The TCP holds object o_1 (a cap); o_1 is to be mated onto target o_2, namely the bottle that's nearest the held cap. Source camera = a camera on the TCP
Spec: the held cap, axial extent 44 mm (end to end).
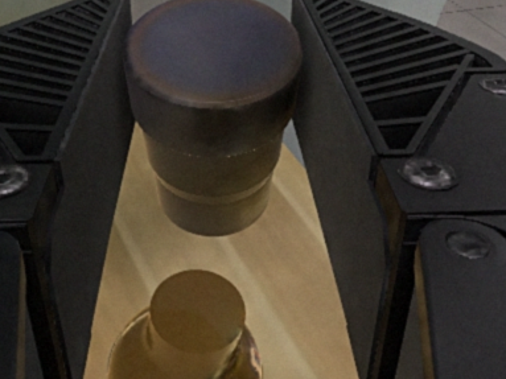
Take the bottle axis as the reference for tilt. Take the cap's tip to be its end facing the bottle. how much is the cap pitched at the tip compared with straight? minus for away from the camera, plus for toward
-10°
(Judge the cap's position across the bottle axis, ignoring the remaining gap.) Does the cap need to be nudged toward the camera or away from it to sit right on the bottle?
Toward it
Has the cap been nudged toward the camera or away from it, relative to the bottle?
Away from it
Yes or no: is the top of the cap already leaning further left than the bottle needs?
yes
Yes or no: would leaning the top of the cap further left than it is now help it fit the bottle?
no
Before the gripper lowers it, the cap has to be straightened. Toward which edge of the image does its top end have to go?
Right
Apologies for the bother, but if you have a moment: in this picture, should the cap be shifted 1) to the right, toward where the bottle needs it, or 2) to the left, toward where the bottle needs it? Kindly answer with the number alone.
1
